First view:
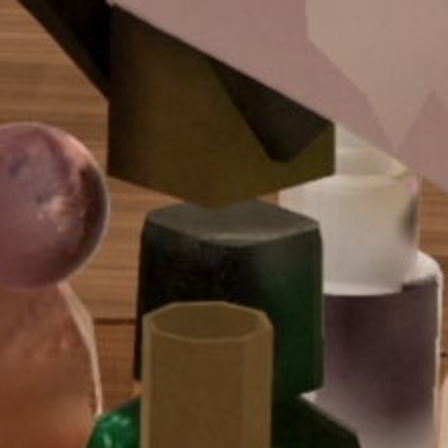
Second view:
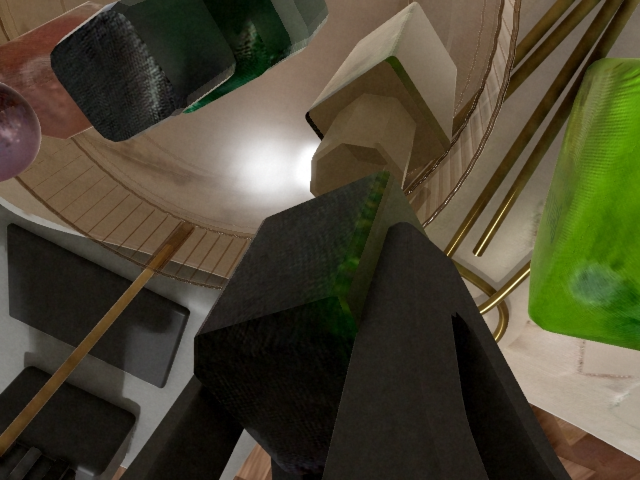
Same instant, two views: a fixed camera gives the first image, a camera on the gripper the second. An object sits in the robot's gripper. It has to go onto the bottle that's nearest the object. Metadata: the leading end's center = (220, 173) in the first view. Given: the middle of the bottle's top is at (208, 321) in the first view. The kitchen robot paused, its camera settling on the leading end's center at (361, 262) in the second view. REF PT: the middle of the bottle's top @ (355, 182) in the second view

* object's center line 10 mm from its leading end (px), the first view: (221, 118)
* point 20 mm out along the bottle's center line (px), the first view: (210, 213)
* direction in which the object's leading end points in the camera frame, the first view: [-0.01, 0.95, 0.32]
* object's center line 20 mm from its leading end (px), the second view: (338, 340)
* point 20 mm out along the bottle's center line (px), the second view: (336, 228)
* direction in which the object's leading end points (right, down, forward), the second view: [0.24, -0.58, 0.78]
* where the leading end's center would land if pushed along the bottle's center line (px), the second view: (384, 186)
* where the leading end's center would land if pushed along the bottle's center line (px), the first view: (216, 334)
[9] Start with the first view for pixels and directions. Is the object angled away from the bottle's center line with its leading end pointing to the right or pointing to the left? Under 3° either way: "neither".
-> neither
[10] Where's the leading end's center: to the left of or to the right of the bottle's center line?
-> right
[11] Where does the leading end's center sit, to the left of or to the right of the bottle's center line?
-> right
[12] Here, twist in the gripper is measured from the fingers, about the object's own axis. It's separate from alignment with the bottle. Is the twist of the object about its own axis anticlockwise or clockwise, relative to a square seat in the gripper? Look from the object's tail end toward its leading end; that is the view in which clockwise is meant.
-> clockwise
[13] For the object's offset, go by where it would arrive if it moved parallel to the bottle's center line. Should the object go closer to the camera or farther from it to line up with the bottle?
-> Farther
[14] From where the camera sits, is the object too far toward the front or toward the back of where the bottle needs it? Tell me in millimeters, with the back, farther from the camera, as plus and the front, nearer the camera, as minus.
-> -6.8 mm
